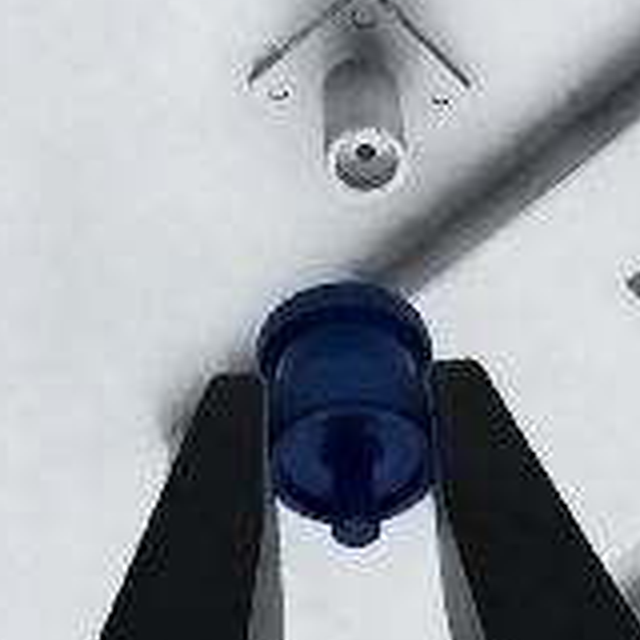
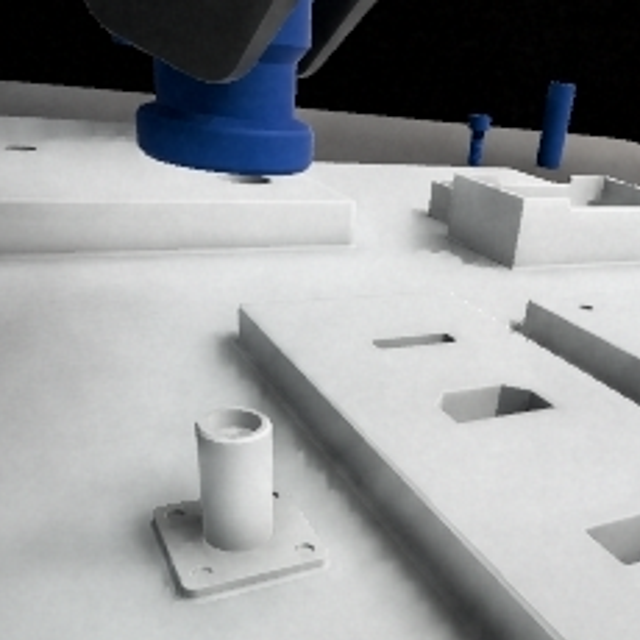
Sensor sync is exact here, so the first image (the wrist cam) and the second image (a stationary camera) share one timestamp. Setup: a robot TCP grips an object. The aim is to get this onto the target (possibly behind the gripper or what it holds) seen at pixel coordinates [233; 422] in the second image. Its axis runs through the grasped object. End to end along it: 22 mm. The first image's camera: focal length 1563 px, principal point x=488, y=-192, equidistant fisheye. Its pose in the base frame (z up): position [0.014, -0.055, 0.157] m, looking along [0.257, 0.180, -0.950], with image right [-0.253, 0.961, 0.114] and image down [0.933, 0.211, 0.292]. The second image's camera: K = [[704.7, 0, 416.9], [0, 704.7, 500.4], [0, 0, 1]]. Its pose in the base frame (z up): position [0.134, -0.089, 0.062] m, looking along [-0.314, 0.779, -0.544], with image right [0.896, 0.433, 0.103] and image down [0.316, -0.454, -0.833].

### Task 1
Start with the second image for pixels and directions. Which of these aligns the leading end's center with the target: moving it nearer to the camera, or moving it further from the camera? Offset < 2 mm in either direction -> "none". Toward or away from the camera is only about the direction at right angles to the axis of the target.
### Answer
further
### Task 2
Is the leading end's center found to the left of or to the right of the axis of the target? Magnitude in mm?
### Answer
right, 0.5 mm
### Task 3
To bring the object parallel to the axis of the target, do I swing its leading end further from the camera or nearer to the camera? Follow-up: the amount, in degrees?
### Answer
0 degrees
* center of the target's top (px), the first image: x=366, y=163
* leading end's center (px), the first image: x=343, y=348
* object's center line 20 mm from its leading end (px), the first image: x=355, y=514
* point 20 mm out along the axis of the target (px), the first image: x=376, y=277
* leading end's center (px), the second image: x=227, y=159
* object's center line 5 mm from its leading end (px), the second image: x=226, y=93
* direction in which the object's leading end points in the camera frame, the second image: [-0.13, 0.83, 0.54]
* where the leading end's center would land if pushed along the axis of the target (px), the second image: x=238, y=437
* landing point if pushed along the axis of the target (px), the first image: x=334, y=181
